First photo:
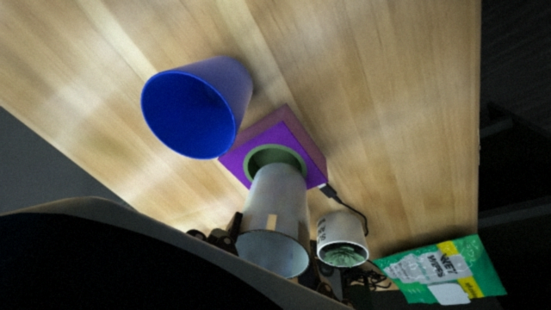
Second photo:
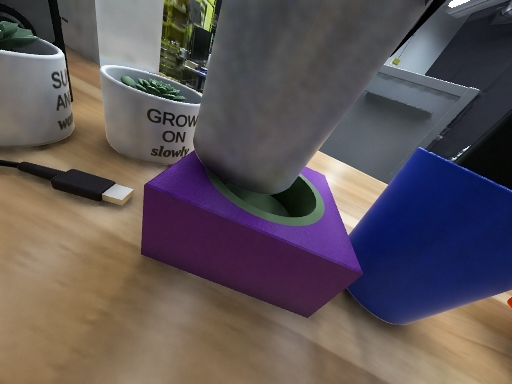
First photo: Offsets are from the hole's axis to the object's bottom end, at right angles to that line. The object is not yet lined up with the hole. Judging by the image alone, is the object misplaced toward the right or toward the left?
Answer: Toward the right
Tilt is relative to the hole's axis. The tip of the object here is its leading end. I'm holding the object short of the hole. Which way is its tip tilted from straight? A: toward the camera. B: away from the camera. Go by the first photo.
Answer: B
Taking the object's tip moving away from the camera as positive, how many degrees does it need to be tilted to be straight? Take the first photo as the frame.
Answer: -5°
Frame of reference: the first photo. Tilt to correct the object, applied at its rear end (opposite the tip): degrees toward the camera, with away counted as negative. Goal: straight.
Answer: -5°
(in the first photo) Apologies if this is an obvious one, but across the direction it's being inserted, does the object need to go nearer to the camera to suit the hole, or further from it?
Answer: nearer
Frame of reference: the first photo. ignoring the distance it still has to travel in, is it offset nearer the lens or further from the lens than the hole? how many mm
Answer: further from the lens, 15.4 mm
